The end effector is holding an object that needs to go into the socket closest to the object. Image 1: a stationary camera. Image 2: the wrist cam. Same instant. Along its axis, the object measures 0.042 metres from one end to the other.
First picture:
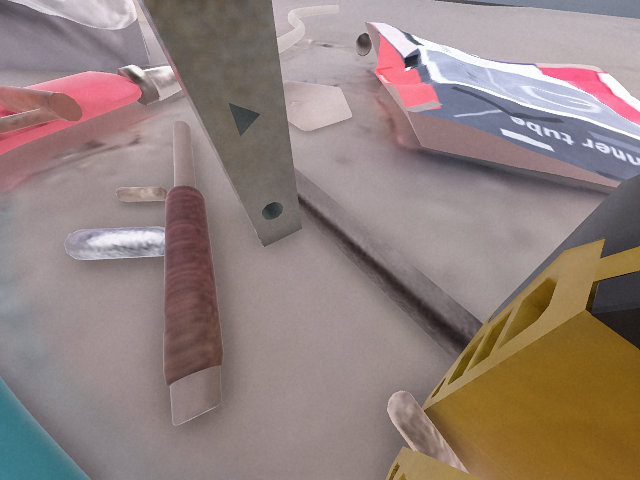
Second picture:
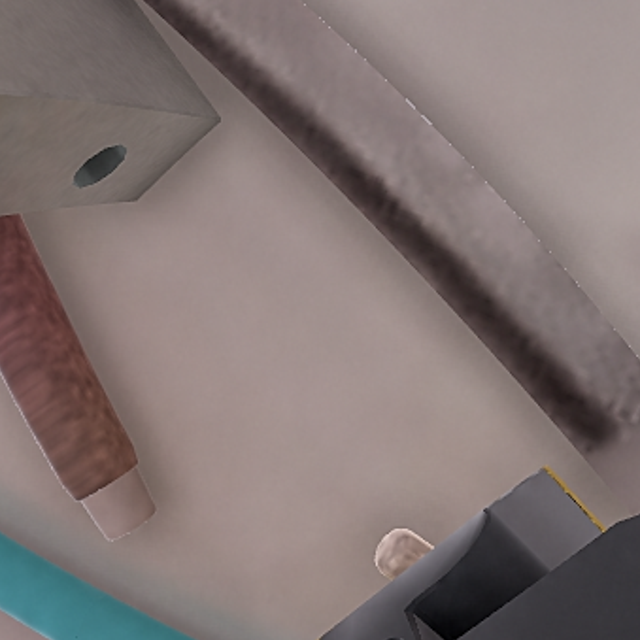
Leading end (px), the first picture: (397, 402)
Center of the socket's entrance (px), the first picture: (272, 211)
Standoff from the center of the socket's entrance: 7.30 cm
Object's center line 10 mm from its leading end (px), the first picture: (422, 436)
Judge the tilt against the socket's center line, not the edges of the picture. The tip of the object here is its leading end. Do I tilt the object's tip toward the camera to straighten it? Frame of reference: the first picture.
No.
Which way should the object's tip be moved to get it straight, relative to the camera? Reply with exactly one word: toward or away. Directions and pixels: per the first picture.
away
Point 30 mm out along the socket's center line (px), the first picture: (309, 267)
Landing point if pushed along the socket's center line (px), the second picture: (112, 163)
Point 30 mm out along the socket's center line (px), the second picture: (208, 322)
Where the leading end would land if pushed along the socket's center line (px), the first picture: (275, 214)
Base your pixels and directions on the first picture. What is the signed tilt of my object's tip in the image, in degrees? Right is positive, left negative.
-3°
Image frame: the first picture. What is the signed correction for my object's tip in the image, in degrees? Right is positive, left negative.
3°
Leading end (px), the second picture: (388, 547)
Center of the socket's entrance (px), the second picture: (100, 166)
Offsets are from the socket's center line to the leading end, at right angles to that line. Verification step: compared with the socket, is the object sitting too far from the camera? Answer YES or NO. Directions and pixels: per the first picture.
YES
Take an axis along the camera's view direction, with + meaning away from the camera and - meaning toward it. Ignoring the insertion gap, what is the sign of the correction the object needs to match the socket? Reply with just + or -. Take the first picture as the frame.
-
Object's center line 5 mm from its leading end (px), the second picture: (411, 561)
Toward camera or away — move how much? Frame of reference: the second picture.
1.8 mm toward the camera.
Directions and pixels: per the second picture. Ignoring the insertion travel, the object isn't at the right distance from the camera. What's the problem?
It's too far from the camera.
